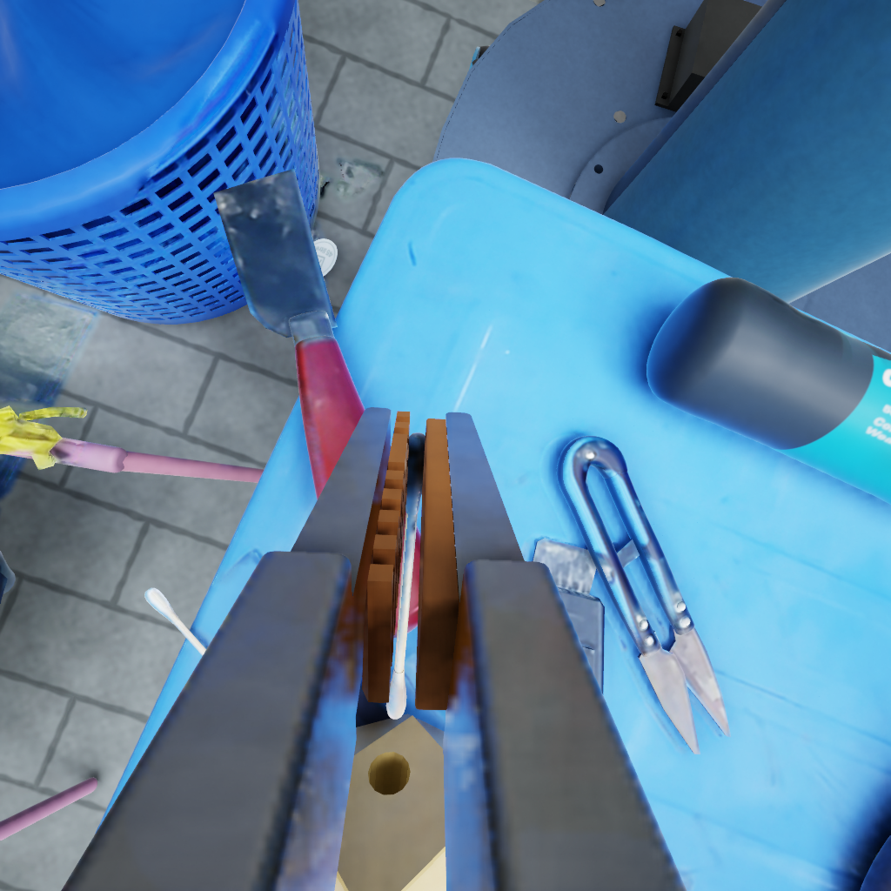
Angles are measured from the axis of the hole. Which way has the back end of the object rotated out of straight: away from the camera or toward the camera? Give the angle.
Toward the camera, 7°

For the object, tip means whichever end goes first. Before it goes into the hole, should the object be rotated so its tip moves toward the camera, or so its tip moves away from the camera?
It should be rotated so its tip moves toward the camera.

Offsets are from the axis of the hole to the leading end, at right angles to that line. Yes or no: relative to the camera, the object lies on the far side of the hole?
No
